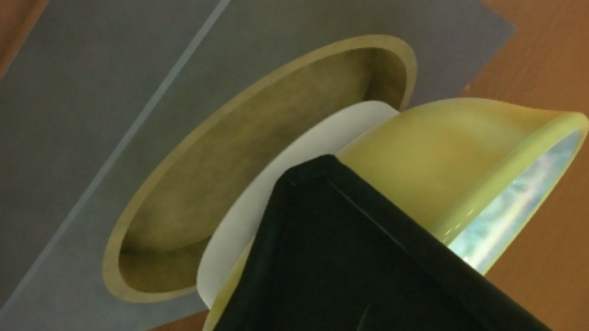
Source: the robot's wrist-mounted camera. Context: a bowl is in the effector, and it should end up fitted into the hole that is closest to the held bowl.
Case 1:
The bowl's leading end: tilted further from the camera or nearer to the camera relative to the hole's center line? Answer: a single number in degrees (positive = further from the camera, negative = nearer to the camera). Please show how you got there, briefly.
If it were straight, the bowl would be seen about 72° from end-on
It's seen about 71° from end-on
Its back end leans 72 - 71 = 1° nearer to the camera, so its leading end points further from the camera
Answer: 1

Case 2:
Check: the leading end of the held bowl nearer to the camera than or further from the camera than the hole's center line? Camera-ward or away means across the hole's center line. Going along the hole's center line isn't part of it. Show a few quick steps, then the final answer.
Leading end at [302, 203], hole at [278, 178]
Gap along the axis ≈ 8.0 mm
Pushed straight in, it lands at [284, 181]
Its miss has a component of 5.8 px further from the camera
Scale that way ≈ 1.36 px/mm
Offset = 5.8 / 1.36 = 4.3 mm
Answer: Further

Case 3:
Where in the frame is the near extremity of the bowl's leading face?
[268, 161]

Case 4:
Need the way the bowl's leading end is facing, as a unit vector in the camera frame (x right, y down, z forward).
[-0.70, -0.61, 0.38]
